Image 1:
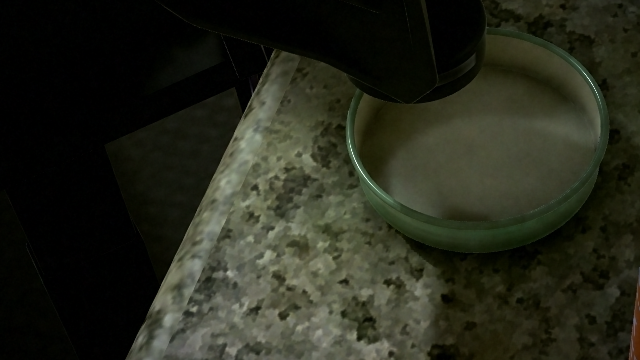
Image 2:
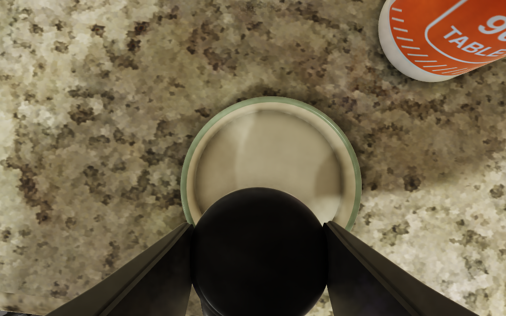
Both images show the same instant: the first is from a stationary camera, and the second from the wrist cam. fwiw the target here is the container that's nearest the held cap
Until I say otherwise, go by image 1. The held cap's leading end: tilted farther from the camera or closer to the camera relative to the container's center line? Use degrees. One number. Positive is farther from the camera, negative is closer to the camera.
-3.6

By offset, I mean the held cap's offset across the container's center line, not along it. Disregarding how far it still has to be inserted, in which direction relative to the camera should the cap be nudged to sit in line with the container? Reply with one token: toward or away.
toward
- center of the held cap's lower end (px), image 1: (412, 53)
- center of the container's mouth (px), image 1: (475, 120)
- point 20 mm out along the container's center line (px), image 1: (474, 73)
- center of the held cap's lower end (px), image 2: (259, 246)
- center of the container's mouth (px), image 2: (271, 186)
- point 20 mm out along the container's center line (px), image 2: (277, 191)
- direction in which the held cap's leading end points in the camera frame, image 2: [0.04, 0.03, 1.00]
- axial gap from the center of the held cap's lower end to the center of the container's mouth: 19.6 mm
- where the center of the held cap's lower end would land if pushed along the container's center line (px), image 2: (256, 231)
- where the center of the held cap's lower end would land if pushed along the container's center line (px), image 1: (416, 99)
